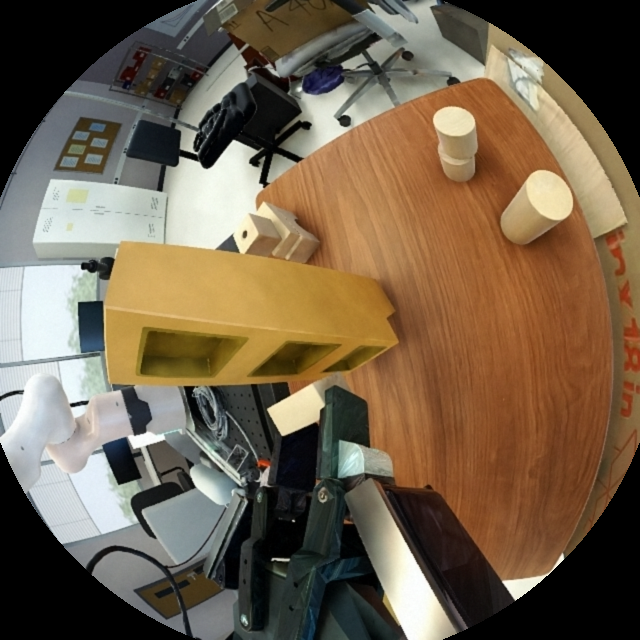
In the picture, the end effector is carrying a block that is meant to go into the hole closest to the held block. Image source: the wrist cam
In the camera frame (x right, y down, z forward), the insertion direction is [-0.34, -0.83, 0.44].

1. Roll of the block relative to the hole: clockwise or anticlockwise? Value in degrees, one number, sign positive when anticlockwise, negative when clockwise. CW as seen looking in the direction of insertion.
-10
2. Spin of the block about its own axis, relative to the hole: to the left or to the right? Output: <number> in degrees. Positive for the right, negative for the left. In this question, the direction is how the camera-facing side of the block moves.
+10
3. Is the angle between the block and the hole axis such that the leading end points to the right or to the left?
left
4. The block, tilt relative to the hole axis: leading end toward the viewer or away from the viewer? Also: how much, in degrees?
toward, 10°
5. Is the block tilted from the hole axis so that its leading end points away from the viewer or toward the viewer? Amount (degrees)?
toward, 10°
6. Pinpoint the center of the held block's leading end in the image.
(303, 389)
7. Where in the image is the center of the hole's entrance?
(293, 361)
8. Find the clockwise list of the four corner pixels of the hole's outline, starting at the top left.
(249, 376), (288, 342), (338, 345), (298, 373)
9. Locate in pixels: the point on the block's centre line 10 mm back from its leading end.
(314, 408)
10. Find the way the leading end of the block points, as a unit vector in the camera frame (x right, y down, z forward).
[-0.49, -0.83, 0.26]
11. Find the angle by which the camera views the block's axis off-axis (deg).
88°
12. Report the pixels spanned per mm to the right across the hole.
2.0
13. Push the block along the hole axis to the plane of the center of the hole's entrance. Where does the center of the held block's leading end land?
(293, 361)
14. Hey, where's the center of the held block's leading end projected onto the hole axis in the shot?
(303, 389)
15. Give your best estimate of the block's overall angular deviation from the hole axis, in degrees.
13°
